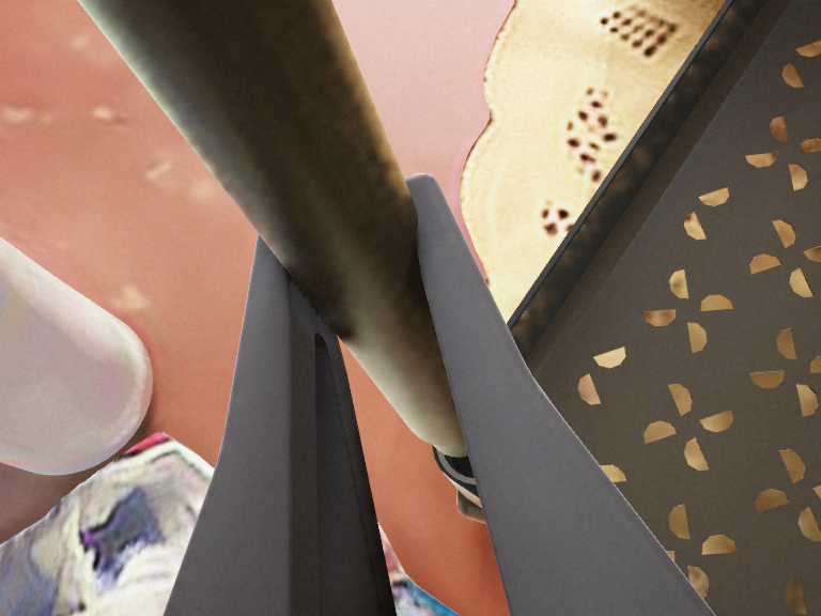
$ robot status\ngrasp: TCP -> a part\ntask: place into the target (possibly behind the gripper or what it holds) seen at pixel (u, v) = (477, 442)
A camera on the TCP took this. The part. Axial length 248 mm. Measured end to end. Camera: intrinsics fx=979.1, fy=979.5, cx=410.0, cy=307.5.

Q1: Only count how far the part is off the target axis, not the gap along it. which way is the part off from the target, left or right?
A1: left

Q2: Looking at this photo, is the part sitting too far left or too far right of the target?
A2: It's sitting too far left.

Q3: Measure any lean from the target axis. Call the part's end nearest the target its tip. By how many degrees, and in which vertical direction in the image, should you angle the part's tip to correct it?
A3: 2° up

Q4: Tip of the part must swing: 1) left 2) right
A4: 1

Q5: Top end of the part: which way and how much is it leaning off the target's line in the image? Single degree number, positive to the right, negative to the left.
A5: -3°

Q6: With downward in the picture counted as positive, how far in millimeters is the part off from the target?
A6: -3 mm
